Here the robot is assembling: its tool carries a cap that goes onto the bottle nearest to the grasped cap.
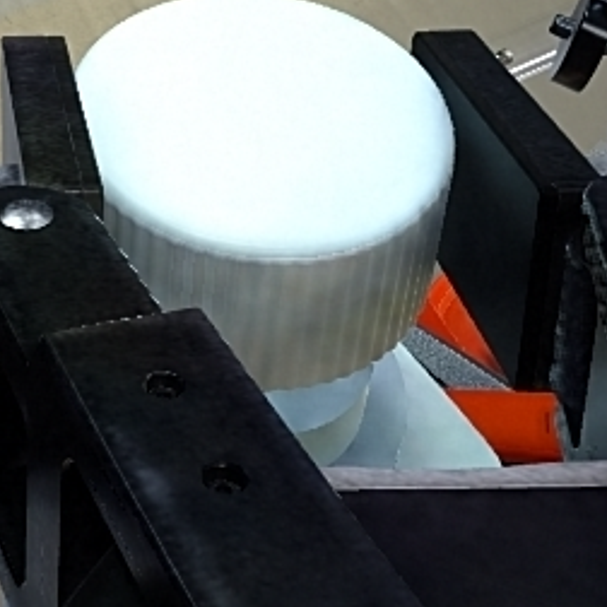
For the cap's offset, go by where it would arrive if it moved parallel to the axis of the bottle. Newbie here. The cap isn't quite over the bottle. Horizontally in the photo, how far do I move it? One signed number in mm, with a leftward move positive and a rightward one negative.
-3 mm
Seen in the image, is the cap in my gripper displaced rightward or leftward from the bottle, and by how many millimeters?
Leftward, 3 mm
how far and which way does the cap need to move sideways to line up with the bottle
3 mm right
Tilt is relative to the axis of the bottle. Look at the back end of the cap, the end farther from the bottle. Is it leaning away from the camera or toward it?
Away
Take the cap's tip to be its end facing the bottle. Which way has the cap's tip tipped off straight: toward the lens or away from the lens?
Toward the lens, by 4°.
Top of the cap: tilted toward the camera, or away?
Away
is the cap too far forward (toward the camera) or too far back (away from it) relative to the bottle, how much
too far forward, 4 mm
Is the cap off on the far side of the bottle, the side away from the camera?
No
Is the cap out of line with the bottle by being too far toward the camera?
Yes
